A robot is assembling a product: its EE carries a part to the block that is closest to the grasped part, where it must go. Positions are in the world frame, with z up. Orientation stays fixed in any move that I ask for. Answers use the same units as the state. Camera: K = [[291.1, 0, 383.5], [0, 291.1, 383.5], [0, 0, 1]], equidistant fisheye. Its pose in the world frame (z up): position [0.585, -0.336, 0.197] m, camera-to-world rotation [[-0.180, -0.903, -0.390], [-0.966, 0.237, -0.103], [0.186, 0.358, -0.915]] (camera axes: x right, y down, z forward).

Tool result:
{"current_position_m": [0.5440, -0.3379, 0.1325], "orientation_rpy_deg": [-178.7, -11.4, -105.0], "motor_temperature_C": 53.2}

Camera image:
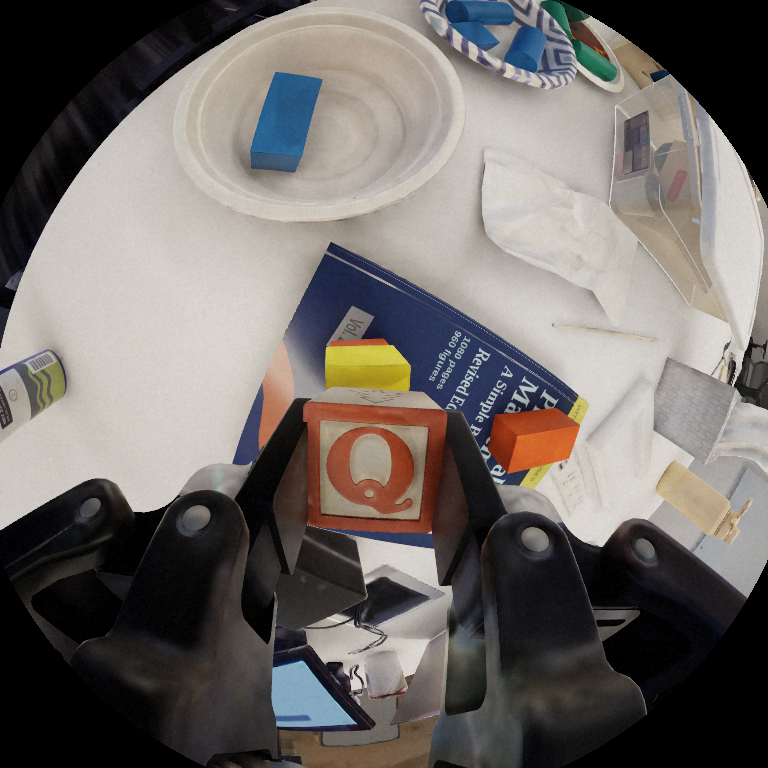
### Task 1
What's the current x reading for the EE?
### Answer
0.5440
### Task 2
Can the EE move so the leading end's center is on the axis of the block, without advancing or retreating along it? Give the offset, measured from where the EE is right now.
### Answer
[0.0024, -0.0006, 0.0000]
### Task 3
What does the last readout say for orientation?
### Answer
[-178.7, -11.4, -105.0]
